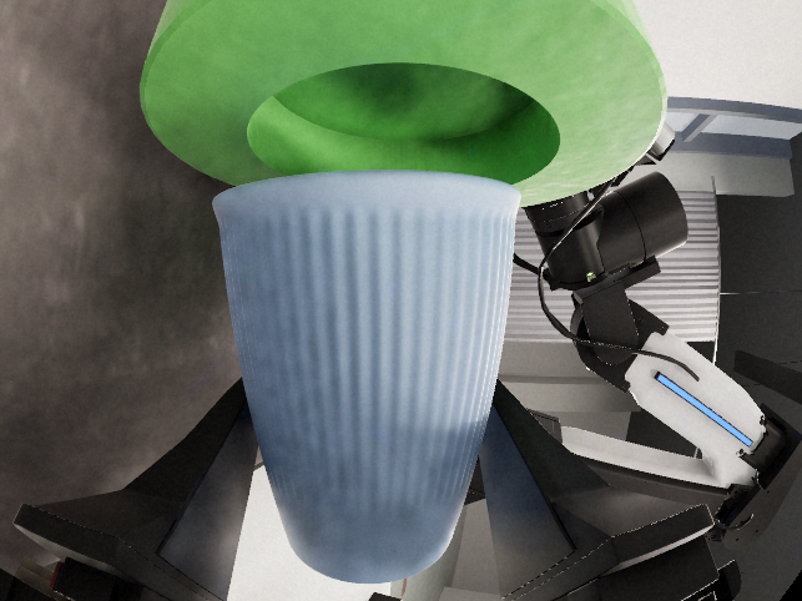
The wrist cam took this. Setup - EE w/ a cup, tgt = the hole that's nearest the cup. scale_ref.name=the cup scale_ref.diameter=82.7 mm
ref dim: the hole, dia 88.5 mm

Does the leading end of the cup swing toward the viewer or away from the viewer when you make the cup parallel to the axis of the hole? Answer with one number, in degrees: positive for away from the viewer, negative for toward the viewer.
+9
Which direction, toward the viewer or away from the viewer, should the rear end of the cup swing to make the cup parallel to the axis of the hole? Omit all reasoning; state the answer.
toward
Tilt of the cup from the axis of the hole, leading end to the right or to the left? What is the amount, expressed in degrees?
4° left
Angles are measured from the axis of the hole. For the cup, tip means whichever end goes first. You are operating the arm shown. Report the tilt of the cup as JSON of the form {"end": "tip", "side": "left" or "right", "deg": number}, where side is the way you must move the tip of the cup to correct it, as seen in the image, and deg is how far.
{"end": "tip", "side": "right", "deg": 4}
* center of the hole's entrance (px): [403, 154]
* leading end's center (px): [366, 199]
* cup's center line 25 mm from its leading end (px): [368, 290]
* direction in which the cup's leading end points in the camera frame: [-0.02, -1.00, -0.03]
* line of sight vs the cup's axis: 83°
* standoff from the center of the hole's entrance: 14.2 mm
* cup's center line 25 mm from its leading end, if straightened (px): [362, 290]
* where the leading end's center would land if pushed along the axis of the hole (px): [368, 151]
